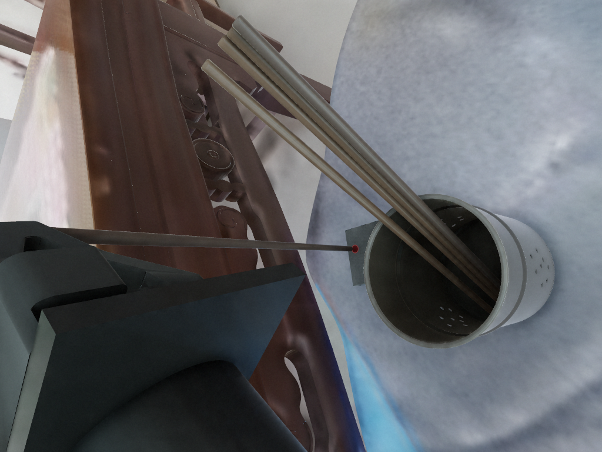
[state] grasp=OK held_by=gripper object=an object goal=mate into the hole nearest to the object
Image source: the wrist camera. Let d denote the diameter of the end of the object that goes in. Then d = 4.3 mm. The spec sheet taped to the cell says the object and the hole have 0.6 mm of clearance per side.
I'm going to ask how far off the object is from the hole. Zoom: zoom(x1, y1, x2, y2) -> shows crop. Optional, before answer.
zoom(310, 210, 410, 310)
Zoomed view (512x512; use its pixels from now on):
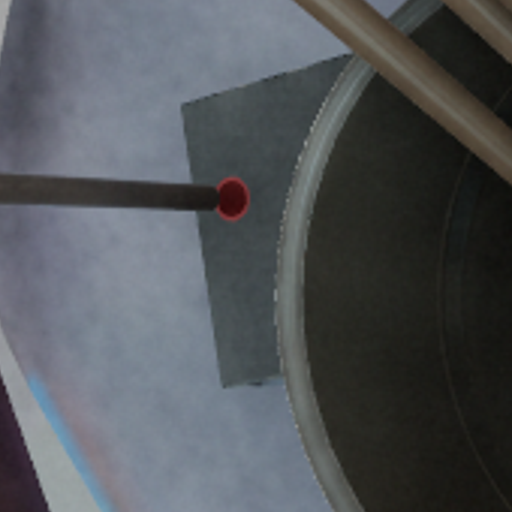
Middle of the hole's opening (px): [231, 198]
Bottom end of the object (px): [212, 198]
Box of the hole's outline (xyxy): [217, 180, 246, 217]
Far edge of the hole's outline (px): [217, 198]
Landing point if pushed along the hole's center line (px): [245, 200]

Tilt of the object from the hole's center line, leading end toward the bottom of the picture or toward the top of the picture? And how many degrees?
0°

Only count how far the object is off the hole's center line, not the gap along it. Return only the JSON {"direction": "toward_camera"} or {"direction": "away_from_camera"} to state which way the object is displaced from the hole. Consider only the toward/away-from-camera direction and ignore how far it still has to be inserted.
{"direction": "toward_camera"}

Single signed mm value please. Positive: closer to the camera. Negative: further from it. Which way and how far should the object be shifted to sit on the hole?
-2.7

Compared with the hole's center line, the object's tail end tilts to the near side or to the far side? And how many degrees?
0°
